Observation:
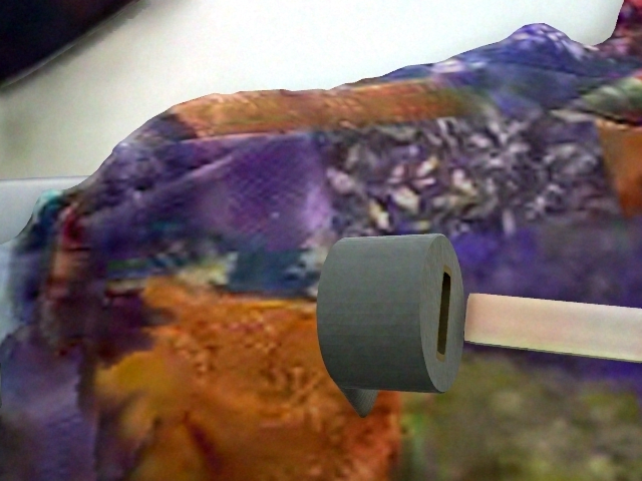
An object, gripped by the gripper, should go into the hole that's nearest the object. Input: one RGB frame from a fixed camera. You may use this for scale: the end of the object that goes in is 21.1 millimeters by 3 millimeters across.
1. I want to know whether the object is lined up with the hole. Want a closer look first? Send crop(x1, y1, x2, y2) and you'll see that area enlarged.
crop(322, 161, 642, 481)
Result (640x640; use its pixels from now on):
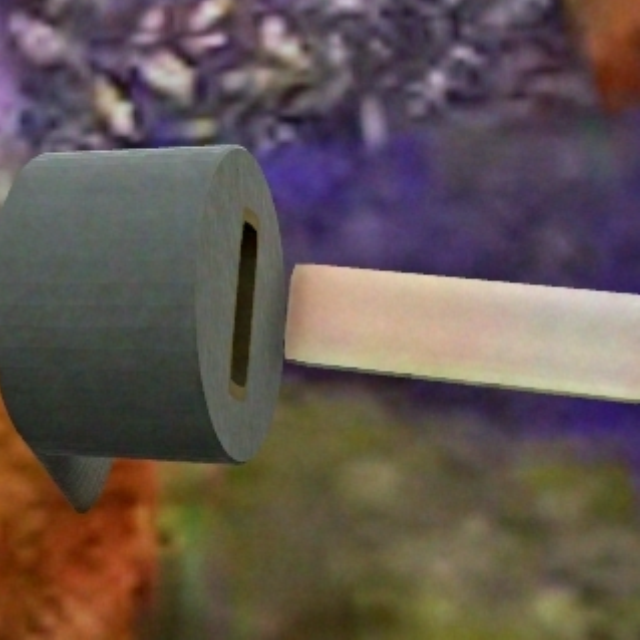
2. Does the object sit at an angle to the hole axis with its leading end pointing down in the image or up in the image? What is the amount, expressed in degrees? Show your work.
Leading end at (285, 311)
30 mm back along its center line: (469, 330)
If it were straight, that would be at (467, 312)
The difference has a component of 17.9 px down in the image
At about 6.16 px/mm, that's 17.9 / 6.16 = 2.9 mm
Its tail end leans asin(2.9 / 30) = 6° that way, so its leading end points up in the image
Final answer: up, 6°
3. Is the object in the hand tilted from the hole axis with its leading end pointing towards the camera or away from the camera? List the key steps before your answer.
If it were straight, the object would be seen about 75° from end-on
It's seen about 84° from end-on
Its tail end leans 84 - 75 = 9° away from the camera, so its leading end points towards the camera
Final answer: towards
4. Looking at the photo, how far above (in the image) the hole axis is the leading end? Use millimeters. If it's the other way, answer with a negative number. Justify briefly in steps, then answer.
Leading end at (285, 311), hole at (244, 303)
Gap along the axis ≈ 1.0 mm
Pushed straight in, it lands at (279, 311)
Its miss has a component of 7.8 px down in the image
Scale that way ≈ 6.09 px/mm
Offset = 7.8 / 6.09 = 1.3 mm
Final answer: -1.3
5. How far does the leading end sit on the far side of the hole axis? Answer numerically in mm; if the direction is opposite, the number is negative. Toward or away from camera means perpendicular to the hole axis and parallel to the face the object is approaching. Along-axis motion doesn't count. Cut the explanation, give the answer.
20.9
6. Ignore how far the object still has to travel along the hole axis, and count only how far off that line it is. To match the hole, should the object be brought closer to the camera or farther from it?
Closer
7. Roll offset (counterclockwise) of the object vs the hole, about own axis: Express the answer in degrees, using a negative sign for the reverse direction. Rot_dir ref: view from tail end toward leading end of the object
-20
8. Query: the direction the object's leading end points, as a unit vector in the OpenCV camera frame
[-0.95, -0.07, 0.30]
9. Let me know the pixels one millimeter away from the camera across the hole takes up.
1.8
